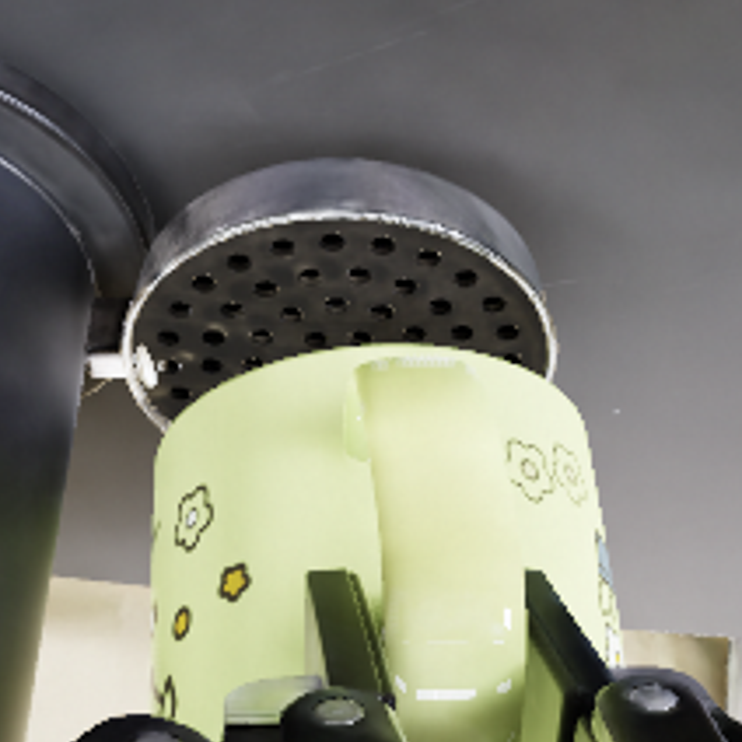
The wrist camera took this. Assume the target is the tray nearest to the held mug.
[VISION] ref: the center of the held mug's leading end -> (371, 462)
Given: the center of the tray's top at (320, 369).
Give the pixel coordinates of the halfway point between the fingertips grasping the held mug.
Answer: (420, 635)
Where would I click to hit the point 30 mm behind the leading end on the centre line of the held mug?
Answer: (381, 606)
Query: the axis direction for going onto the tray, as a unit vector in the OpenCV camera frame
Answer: [0.07, -0.82, 0.57]
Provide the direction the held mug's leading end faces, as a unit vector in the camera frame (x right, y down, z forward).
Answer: [0.00, -0.86, 0.51]
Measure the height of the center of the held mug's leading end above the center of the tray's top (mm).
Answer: 23.4 mm
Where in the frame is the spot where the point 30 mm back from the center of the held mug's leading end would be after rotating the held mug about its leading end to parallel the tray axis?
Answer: (369, 600)
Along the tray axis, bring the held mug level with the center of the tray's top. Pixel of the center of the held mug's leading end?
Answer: (371, 367)
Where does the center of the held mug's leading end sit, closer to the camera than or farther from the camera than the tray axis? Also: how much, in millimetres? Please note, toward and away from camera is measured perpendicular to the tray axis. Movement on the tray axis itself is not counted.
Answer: closer, 0.9 mm
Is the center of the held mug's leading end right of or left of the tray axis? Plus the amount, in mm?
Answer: right, 10.4 mm
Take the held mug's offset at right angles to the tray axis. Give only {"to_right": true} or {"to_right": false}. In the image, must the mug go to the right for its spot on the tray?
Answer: {"to_right": false}
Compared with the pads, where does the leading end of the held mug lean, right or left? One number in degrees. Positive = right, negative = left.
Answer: 0.7
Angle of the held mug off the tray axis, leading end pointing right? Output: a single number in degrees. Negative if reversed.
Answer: -4.1
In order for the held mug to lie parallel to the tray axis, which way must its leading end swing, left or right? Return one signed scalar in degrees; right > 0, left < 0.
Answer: 4.1
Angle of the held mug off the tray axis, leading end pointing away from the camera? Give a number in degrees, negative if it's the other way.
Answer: -4.5
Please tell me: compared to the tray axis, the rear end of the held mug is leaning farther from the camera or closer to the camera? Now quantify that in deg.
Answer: farther, 4.5°
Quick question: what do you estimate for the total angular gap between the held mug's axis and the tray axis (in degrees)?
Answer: 6.1°
